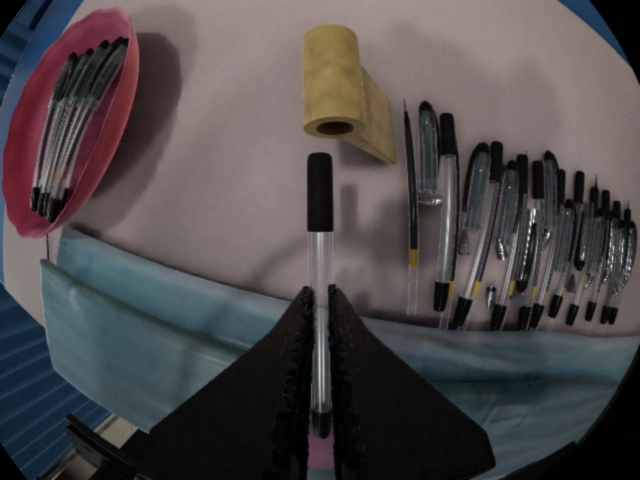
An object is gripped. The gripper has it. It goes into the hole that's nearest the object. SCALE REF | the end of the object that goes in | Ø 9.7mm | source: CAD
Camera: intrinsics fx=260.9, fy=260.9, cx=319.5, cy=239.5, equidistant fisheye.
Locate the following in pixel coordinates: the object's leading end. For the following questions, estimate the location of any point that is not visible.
(319, 155)
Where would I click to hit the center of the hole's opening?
(334, 128)
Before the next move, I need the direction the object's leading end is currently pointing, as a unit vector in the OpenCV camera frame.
[-0.01, -1.00, -0.06]
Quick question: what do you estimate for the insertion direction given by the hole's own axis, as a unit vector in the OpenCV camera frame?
[-0.03, -1.00, -0.05]
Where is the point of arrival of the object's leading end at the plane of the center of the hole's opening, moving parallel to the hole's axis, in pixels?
(318, 131)
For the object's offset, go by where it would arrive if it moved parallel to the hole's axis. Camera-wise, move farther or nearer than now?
Nearer
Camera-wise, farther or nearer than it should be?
Farther
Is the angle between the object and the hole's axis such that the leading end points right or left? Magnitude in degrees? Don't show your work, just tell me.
right, 1 deg
